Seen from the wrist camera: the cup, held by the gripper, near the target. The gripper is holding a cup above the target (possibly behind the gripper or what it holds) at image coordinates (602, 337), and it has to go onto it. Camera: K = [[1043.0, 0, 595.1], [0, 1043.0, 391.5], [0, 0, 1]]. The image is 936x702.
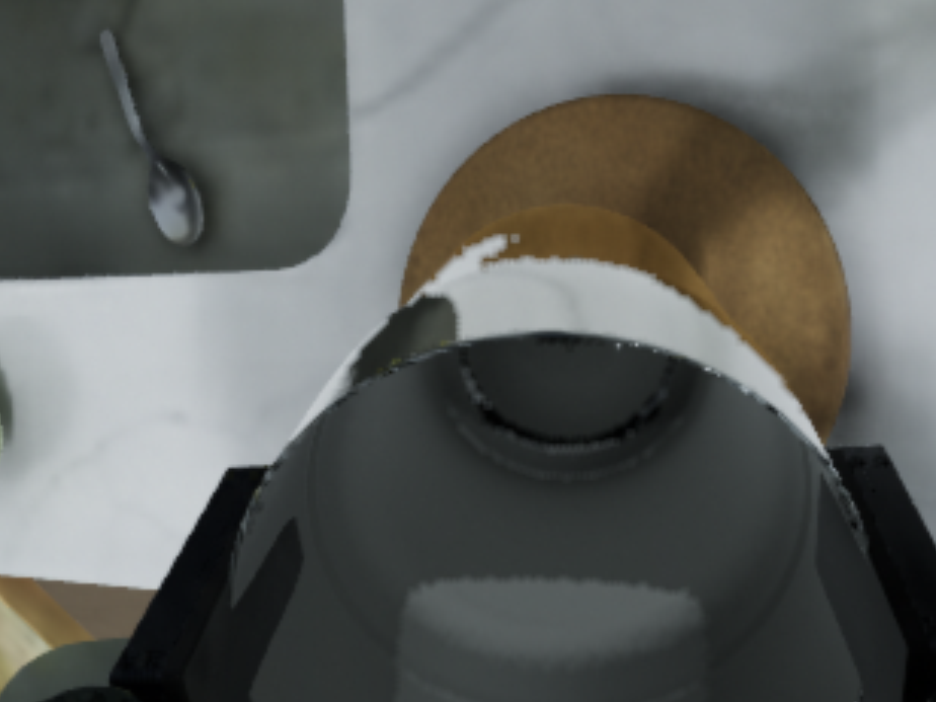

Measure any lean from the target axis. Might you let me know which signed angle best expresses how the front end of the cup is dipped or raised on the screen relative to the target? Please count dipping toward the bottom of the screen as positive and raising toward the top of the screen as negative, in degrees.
-18°
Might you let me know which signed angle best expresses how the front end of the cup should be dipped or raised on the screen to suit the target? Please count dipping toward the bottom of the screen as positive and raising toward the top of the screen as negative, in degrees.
+18°
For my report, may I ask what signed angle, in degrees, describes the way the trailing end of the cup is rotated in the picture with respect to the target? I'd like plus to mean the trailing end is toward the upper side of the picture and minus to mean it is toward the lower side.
-18°
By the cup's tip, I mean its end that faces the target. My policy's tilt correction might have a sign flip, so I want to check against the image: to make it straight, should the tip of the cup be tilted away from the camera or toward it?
The tip should be tilted toward the camera.
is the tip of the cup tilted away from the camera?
yes
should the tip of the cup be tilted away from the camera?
no
